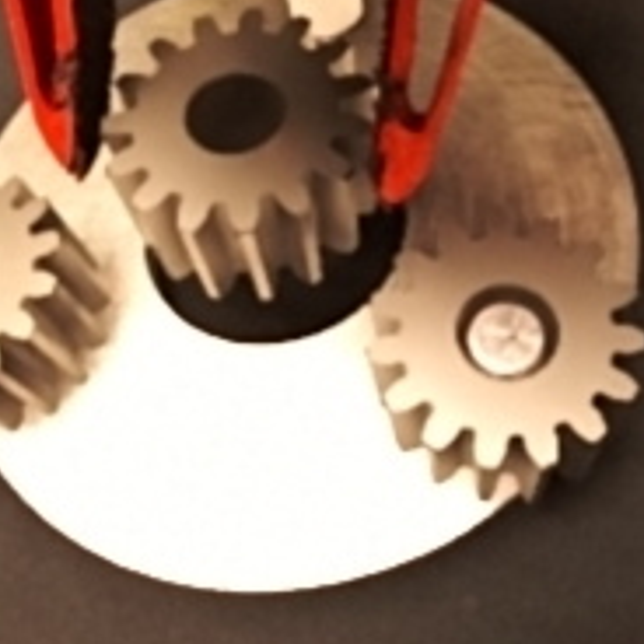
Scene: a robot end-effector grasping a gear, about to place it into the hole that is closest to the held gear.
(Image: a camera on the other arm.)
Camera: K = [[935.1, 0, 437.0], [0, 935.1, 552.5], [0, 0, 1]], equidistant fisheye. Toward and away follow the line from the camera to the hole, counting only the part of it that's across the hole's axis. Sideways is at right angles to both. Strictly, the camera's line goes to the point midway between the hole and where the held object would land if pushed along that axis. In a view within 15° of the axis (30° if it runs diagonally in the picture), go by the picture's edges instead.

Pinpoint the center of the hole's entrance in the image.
[272, 223]

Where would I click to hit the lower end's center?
[255, 190]

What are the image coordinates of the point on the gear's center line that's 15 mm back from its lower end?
[244, 146]

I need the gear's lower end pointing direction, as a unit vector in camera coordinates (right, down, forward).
[-0.05, 0.11, 0.99]

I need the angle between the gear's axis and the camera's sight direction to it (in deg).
30

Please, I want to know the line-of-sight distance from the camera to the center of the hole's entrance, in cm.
18.0 cm
